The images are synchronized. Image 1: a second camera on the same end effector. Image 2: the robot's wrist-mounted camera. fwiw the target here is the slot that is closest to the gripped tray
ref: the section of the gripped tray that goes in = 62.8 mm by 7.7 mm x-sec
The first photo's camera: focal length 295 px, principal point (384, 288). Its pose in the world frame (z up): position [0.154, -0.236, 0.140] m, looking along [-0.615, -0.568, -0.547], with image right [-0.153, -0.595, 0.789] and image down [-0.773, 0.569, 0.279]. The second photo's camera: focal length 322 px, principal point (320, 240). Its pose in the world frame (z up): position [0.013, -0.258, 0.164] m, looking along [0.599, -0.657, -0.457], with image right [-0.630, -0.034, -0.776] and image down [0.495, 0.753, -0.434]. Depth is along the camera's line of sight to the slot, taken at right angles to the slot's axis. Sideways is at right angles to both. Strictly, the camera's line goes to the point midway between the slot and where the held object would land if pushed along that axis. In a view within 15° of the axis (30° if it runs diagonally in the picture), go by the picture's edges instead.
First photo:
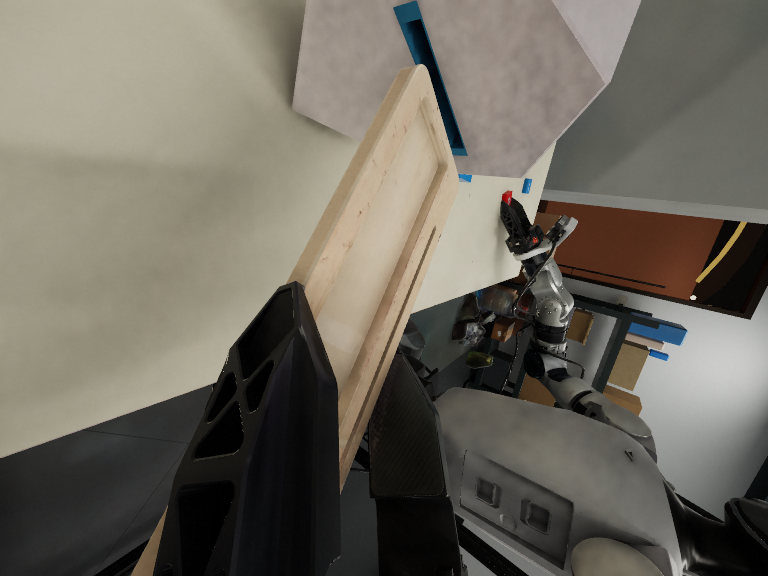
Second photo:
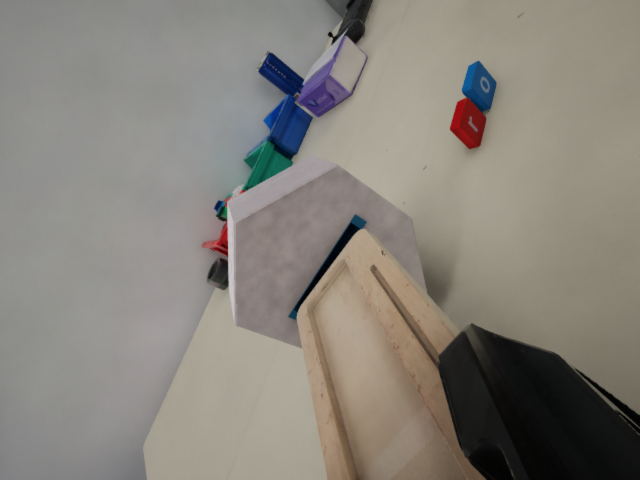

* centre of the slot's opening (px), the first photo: (438, 97)
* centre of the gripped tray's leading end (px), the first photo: (438, 132)
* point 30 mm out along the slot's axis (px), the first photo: (411, 155)
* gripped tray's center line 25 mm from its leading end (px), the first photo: (418, 177)
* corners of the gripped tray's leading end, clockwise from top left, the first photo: (407, 66), (426, 62), (460, 180), (445, 180)
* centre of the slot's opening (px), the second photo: (327, 269)
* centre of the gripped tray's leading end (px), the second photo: (332, 273)
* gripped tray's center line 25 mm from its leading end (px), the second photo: (343, 298)
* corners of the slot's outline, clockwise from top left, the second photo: (350, 222), (361, 229), (304, 314), (293, 309)
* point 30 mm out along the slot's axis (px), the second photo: (346, 294)
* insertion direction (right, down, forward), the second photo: [-0.33, -0.34, 0.88]
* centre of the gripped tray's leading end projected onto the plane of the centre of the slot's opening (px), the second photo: (322, 262)
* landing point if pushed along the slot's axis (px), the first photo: (451, 102)
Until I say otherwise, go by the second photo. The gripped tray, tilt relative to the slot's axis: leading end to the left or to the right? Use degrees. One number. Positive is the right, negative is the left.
+8
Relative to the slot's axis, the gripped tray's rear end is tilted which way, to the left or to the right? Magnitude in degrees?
8 degrees left
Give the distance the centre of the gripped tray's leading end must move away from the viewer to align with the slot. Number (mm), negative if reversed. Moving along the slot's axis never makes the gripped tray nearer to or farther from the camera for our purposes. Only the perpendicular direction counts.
+6.2
